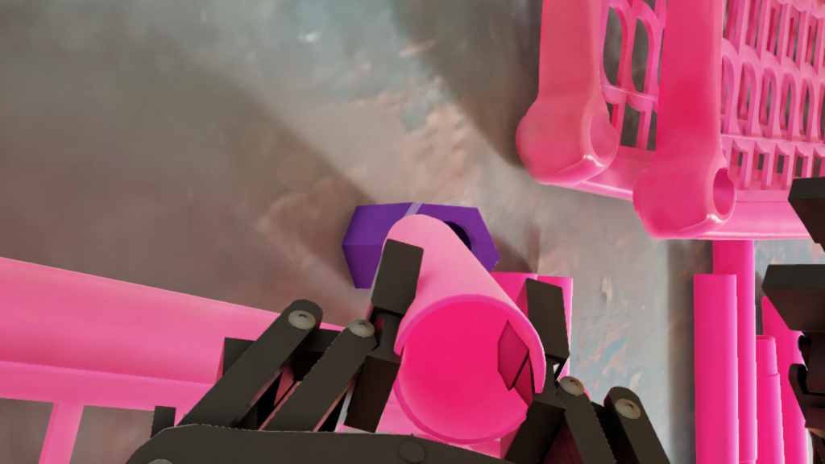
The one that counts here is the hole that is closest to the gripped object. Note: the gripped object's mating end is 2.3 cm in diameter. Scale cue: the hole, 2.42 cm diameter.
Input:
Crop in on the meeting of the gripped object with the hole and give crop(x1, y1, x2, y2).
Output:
crop(300, 100, 560, 360)
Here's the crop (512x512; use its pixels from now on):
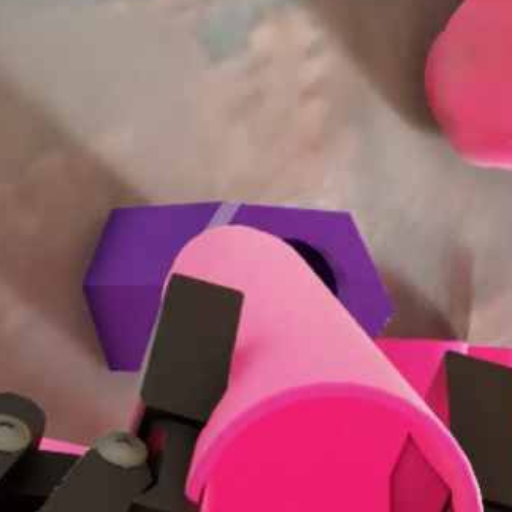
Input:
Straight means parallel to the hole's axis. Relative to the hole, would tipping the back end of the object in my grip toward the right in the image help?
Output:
Yes
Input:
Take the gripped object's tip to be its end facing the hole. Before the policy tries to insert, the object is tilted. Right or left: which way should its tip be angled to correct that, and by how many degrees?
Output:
Left, 3.5 degrees
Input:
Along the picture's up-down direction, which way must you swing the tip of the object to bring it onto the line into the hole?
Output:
Downward
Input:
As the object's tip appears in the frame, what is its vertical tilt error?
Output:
Tip tilted up
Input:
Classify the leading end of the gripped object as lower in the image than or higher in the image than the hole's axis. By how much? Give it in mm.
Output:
higher, 4 mm
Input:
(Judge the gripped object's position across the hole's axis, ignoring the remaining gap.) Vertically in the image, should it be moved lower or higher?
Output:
Lower
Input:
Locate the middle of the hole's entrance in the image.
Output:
(288, 302)
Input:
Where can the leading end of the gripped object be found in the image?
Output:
(232, 289)
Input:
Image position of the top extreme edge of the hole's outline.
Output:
(288, 238)
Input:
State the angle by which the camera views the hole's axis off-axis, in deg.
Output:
9.1°
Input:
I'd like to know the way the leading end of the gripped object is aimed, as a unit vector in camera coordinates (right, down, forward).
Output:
[-0.04, -0.11, 0.99]
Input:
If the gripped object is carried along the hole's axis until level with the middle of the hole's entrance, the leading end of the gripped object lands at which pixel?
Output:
(218, 281)
